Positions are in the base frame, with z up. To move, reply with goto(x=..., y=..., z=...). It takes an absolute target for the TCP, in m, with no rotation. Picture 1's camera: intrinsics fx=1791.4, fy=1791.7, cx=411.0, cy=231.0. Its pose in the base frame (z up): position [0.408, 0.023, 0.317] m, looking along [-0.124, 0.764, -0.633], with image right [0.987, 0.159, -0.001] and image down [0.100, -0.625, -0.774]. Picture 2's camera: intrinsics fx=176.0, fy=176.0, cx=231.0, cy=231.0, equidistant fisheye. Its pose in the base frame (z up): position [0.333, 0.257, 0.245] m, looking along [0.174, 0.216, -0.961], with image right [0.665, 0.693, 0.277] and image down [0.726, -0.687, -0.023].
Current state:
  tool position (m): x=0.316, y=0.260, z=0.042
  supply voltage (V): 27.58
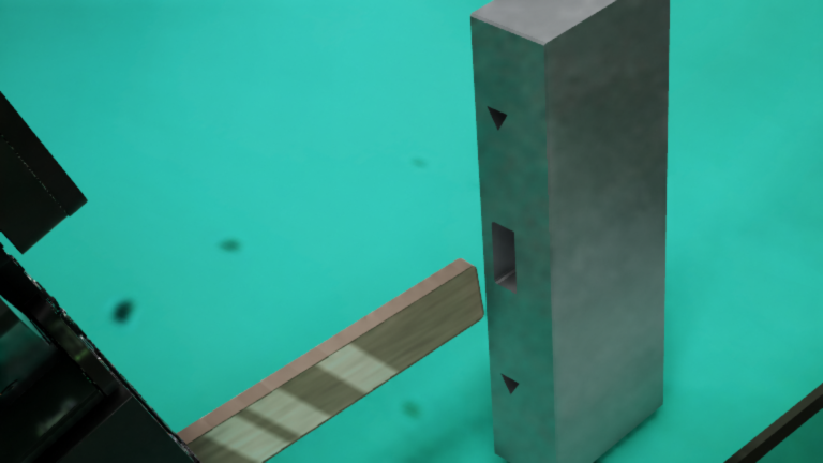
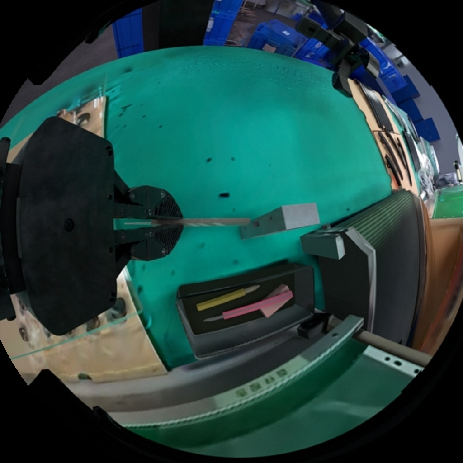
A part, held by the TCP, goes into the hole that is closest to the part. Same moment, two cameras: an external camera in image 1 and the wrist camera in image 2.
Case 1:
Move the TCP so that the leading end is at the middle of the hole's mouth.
goto(x=0.322, y=0.262, z=0.049)
